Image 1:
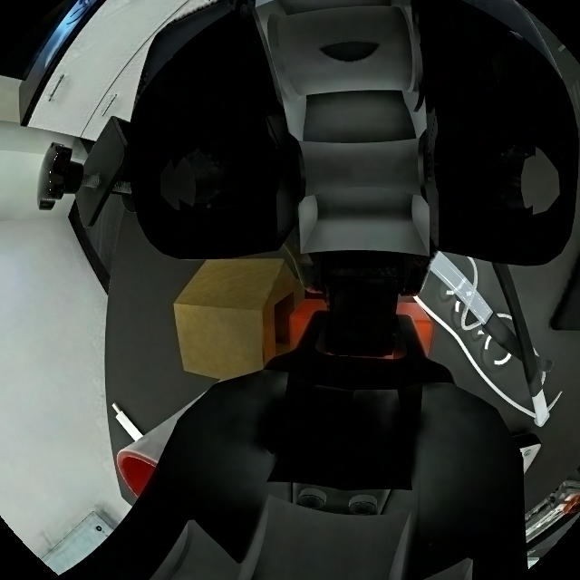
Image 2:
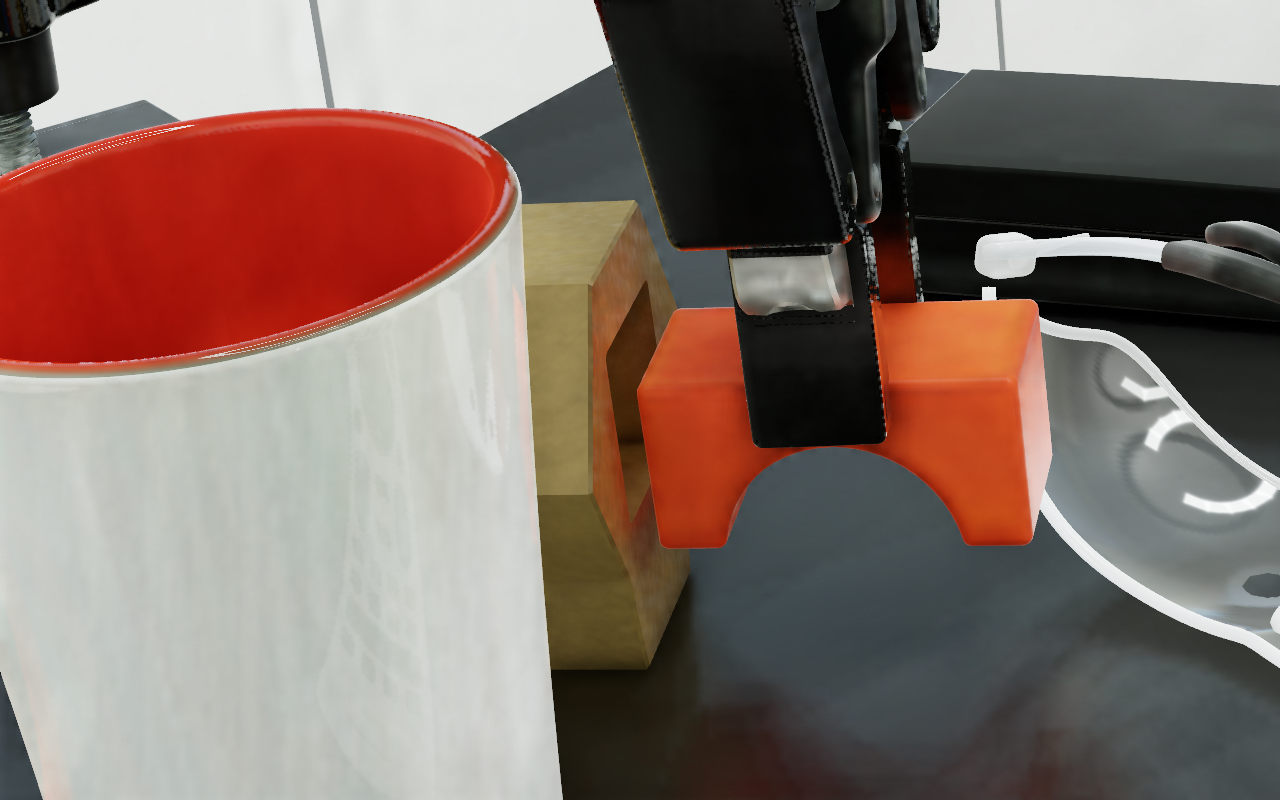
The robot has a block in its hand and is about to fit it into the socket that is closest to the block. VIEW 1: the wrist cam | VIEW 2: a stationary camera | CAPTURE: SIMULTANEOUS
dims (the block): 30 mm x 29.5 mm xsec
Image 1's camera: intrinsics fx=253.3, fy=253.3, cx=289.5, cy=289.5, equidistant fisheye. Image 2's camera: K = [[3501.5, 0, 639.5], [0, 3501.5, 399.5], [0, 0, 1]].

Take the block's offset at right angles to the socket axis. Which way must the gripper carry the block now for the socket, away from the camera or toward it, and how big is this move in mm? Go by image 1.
Toward the camera, 4.4 mm.

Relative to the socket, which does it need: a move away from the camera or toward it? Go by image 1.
toward

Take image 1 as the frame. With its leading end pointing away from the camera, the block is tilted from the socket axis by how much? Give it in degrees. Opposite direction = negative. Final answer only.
0

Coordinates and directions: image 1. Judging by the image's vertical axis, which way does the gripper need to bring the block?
Up

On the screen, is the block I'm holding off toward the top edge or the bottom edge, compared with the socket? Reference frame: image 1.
bottom

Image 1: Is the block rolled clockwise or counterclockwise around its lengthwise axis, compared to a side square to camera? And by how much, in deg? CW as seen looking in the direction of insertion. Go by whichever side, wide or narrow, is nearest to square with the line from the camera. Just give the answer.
Counterclockwise, 23°

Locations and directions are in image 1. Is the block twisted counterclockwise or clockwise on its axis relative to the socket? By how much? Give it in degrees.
Counterclockwise, 1°
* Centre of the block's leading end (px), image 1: (297, 334)
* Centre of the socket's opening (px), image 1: (285, 327)
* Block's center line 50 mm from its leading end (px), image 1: (399, 340)
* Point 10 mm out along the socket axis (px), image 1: (306, 329)
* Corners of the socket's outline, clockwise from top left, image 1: (274, 305), (293, 290), (294, 344), (276, 370)
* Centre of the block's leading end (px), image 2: (665, 427)
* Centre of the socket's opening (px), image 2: (638, 400)
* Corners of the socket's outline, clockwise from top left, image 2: (646, 277), (670, 441), (630, 526), (605, 355)
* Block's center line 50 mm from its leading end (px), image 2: (967, 422)
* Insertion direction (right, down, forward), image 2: [-0.97, 0.02, 0.26]
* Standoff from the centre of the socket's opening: 5.1 mm
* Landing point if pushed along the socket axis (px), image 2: (635, 428)
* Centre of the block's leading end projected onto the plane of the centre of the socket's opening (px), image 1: (287, 333)
